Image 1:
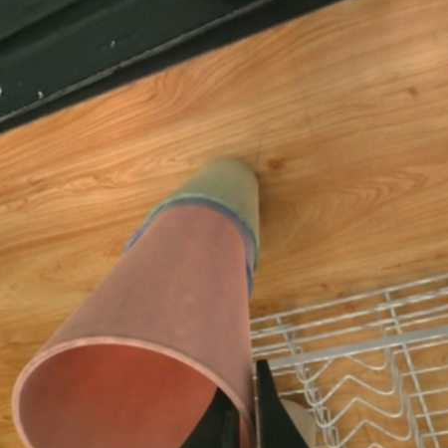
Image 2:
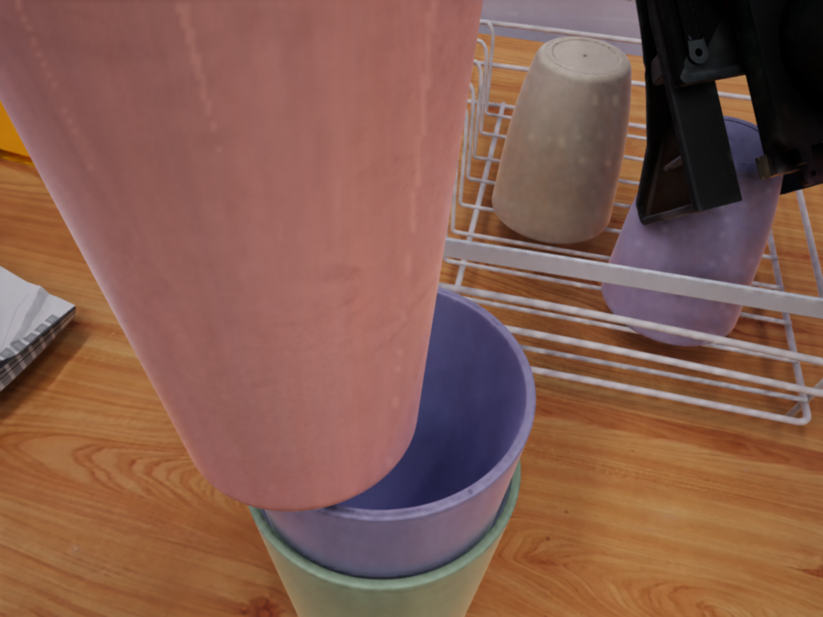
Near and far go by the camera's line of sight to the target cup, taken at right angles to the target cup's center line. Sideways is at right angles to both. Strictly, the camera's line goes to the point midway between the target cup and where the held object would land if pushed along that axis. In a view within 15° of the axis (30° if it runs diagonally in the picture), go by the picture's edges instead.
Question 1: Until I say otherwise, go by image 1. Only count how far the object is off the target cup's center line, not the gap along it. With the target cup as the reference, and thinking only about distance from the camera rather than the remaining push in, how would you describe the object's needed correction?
Further from the camera
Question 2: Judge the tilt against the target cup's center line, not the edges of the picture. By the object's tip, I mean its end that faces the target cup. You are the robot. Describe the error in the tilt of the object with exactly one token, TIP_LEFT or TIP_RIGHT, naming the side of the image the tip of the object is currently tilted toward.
TIP_LEFT
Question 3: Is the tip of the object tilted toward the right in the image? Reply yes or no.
no
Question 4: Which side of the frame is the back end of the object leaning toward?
Right
